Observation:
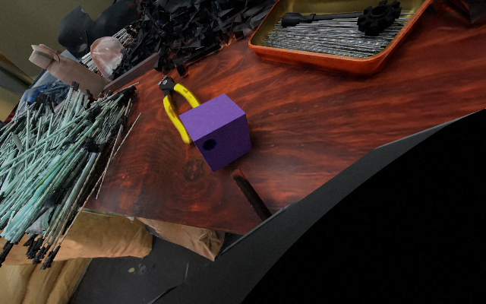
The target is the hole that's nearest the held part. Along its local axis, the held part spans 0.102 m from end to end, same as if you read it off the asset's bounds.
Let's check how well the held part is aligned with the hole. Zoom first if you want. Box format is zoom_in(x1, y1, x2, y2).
zoom_in(180, 100, 280, 200)
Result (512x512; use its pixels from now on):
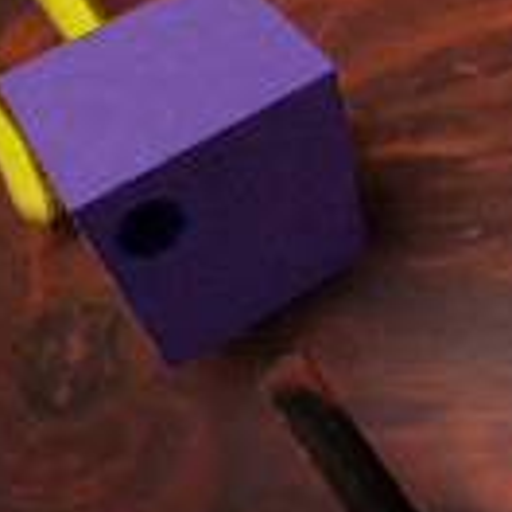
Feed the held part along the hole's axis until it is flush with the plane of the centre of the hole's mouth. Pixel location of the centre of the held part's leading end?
(193, 240)
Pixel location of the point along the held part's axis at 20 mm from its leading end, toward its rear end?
(364, 489)
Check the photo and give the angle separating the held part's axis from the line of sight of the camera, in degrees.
74°
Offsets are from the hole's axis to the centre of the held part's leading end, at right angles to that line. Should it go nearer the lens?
Yes
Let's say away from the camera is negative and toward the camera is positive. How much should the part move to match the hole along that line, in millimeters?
+7.2 mm
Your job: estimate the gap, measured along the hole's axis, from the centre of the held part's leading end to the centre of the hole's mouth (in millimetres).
27.7 mm
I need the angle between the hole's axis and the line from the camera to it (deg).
46°
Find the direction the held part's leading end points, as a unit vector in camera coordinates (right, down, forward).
[-0.57, -0.75, 0.34]
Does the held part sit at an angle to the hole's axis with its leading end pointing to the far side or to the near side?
Near side
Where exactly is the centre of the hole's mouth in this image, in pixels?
(151, 229)
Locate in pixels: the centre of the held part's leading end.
(279, 365)
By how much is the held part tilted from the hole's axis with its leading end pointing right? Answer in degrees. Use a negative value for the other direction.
0
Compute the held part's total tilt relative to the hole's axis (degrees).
15°
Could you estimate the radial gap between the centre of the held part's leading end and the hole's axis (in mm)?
8.4 mm
